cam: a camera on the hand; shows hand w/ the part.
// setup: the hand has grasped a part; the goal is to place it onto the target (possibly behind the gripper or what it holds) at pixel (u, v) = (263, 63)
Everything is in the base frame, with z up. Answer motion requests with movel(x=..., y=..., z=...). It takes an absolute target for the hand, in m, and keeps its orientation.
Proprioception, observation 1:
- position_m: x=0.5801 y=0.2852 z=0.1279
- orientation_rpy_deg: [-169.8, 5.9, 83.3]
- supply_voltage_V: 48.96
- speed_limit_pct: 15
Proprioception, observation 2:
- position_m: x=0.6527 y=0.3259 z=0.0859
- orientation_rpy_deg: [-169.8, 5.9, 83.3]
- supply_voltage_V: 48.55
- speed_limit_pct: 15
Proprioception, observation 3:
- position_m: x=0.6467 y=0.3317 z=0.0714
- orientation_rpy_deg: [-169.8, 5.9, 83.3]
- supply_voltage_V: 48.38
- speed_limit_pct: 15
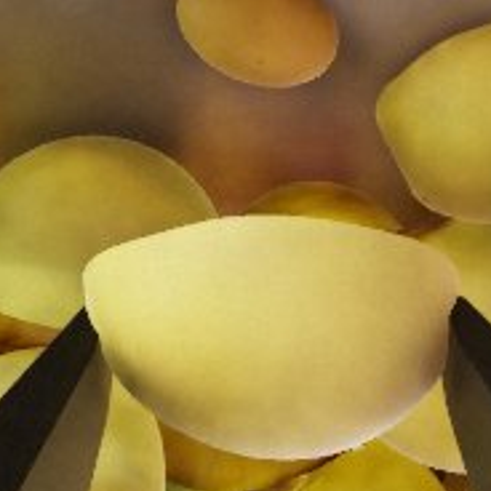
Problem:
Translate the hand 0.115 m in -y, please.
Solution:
movel(x=0.6467, y=0.2167, z=0.0714)
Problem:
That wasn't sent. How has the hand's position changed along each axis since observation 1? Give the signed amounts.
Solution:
x=0.0666 y=0.0465 z=-0.0565
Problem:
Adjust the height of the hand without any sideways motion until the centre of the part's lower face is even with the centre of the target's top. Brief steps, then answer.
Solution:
Now at x=0.6467 y=0.3317 z=0.0714
Move by x=0.0000 y=0.0000 z=-0.0533
x: 0.6467 + 0.0000 = 0.6467
y: 0.3317 + 0.0000 = 0.3317
z: 0.0714 - 0.0533 = 0.0181
Answer: movel(x=0.6467, y=0.3317, z=0.0181)
